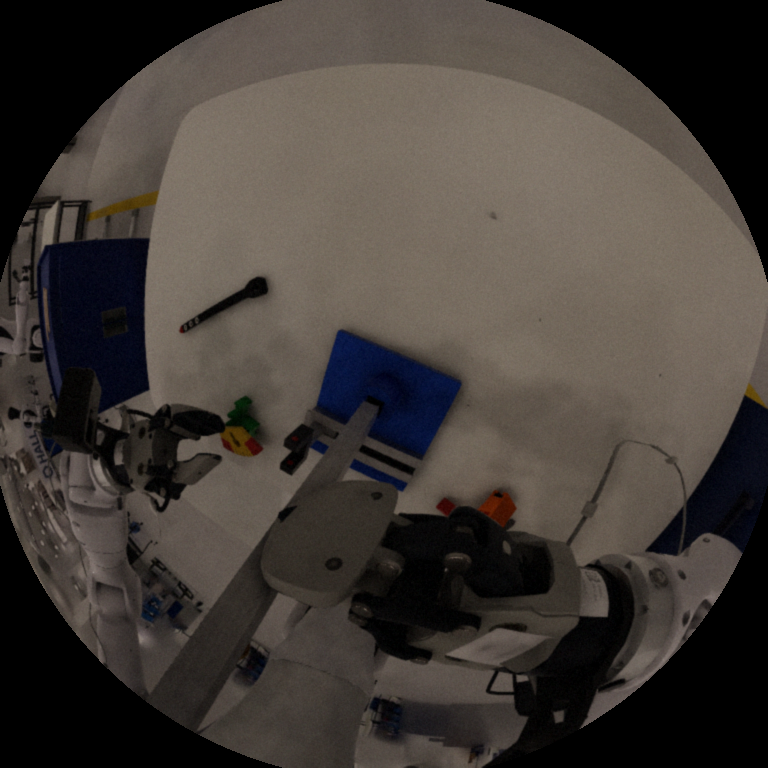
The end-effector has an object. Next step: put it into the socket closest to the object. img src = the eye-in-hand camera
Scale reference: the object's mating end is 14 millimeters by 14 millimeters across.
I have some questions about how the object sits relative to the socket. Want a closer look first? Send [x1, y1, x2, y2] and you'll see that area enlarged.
[320, 360, 420, 460]
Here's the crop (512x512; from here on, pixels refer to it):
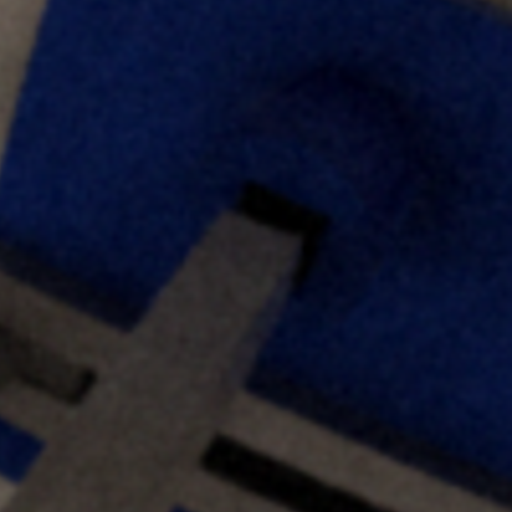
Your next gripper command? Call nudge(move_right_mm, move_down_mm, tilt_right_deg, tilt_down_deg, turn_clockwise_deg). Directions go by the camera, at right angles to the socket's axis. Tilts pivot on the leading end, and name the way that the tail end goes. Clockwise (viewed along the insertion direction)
nudge(0.4, 0.3, -2, 0, 5)
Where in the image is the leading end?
(253, 260)
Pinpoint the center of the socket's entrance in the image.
(272, 238)
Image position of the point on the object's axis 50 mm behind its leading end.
(153, 415)
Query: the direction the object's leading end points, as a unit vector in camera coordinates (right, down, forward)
[0.21, -0.32, 0.92]
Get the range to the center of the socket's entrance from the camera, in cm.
23.4 cm
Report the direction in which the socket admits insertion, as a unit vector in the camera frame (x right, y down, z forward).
[0.25, -0.32, 0.91]
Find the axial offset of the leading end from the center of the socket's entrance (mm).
9.7 mm
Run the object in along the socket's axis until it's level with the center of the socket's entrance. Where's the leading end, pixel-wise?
(270, 236)
